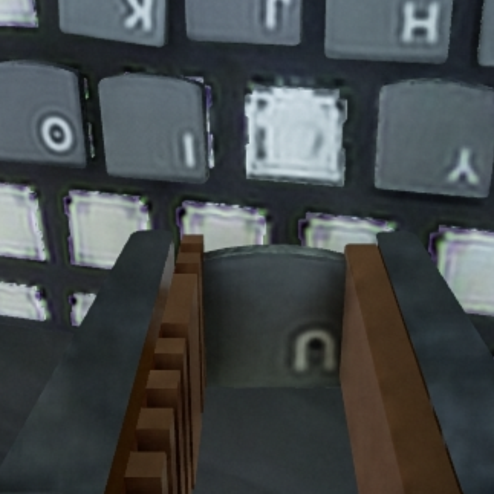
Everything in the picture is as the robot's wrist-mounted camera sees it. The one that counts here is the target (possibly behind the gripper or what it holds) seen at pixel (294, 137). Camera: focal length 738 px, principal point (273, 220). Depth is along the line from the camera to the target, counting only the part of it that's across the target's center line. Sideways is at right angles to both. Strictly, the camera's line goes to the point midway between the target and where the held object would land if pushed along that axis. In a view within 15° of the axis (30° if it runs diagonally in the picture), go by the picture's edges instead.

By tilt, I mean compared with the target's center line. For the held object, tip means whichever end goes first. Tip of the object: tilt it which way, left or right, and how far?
13° to the right

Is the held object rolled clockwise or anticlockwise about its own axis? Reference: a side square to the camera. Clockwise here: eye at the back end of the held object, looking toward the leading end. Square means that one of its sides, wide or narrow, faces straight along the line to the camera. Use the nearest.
clockwise

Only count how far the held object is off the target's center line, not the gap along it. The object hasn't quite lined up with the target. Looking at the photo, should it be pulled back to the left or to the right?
It should be pulled back to the left.

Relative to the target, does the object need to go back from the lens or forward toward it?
Forward toward the lens, 4.5 mm.
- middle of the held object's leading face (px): (273, 313)
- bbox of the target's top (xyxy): [244, 86, 346, 187]
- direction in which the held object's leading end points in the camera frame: [-0.02, -0.41, 0.91]
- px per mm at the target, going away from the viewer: 6.9
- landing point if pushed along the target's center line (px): (330, 193)
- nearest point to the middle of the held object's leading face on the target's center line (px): (221, 237)
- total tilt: 15 degrees
